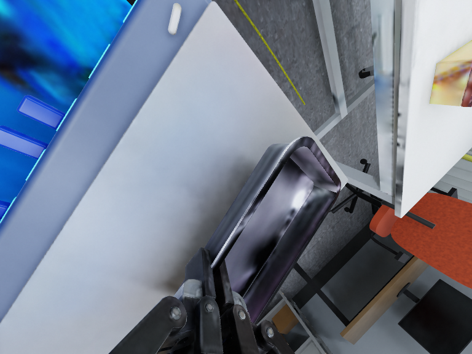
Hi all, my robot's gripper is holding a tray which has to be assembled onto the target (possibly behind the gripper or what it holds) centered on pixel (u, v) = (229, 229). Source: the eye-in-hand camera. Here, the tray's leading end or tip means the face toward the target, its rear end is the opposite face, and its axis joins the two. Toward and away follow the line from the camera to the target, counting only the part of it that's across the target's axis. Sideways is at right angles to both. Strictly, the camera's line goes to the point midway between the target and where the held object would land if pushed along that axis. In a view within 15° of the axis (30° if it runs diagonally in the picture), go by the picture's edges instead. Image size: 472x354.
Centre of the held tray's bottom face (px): [236, 258]
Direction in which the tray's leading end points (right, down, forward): [-0.58, -0.38, 0.72]
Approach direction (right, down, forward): [-0.45, -0.41, 0.79]
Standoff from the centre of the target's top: 33.1 mm
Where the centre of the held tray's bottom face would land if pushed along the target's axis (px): [223, 235]
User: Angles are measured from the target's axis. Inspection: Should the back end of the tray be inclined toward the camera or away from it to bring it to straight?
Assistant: The back end should be inclined 4° toward the camera.
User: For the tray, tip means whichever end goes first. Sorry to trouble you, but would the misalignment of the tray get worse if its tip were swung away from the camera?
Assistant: No
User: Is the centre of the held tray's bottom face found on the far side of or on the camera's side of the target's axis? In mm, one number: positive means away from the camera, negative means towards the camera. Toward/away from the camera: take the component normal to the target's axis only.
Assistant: 1.5
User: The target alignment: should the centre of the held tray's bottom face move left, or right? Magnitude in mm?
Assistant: 9.5 mm right
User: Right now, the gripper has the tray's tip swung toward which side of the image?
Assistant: Left
